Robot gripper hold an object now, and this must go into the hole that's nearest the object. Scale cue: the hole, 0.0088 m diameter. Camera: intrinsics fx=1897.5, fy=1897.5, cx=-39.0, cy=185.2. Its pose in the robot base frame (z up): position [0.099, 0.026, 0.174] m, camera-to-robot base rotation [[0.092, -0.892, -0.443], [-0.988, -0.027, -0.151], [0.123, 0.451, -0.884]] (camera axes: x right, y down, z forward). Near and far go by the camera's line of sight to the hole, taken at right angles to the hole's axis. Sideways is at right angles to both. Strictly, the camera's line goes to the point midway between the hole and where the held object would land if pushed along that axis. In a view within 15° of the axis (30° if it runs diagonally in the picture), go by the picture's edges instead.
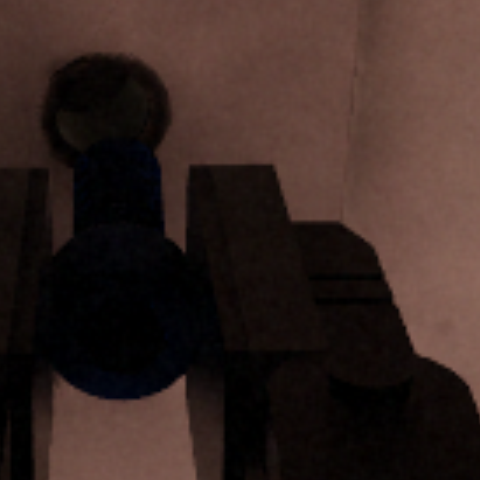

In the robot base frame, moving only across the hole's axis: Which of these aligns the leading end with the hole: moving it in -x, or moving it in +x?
+x
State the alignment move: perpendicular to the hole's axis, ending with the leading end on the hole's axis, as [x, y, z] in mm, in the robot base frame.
[4.1, 1.0, 0.0]
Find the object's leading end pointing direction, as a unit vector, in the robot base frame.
[0.04, -0.18, -0.98]
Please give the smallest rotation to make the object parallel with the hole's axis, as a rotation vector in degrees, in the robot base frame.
[10, 3, 0]
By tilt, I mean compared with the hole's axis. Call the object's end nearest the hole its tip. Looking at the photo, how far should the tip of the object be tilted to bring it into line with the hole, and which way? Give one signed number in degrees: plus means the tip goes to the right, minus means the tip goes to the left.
-10°
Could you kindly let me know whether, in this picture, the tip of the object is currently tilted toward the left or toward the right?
The tip is tilted toward the right.
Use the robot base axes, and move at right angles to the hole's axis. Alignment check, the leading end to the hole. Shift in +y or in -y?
+y
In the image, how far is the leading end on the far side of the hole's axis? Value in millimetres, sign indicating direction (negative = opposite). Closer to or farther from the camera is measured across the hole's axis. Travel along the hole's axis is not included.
4.0
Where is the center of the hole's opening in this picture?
(103, 114)
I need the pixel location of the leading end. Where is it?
(116, 173)
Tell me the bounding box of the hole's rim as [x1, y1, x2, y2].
[58, 71, 149, 156]
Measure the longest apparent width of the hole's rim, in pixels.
94 px
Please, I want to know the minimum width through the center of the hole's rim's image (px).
83 px
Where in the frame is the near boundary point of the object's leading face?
(100, 136)
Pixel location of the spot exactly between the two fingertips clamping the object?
(122, 309)
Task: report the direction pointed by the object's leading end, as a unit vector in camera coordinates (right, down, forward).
[0.06, -0.48, 0.88]
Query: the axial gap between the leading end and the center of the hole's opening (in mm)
4.2 mm
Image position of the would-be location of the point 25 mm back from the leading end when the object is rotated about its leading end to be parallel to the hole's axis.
(176, 309)
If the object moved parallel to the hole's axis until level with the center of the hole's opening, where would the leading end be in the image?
(108, 153)
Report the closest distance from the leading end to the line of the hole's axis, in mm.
4.2 mm
